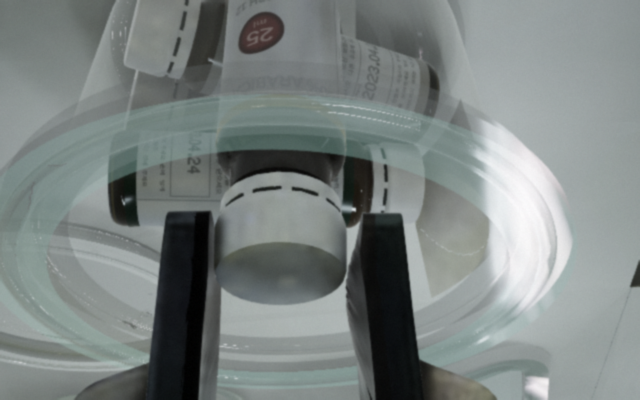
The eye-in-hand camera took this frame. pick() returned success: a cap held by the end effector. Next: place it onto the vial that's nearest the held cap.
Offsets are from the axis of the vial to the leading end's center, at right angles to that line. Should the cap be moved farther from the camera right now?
Yes

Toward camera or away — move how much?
1.6 mm away from the camera.

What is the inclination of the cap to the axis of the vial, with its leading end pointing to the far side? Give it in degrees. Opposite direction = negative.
0

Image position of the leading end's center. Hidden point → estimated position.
(281, 207)

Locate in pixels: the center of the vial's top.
(280, 198)

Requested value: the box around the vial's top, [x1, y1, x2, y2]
[228, 167, 331, 226]

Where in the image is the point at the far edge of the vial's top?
(279, 226)

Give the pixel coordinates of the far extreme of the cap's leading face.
(280, 239)

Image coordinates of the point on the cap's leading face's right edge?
(341, 208)

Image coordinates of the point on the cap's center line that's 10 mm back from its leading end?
(280, 258)

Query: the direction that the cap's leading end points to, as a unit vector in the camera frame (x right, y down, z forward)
[-0.03, -0.82, 0.58]

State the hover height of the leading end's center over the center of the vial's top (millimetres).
3.0

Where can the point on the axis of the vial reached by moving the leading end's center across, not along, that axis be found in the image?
(280, 213)

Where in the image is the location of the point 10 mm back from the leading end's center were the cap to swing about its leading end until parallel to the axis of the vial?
(280, 258)

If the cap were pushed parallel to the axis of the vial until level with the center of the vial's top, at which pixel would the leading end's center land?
(281, 193)
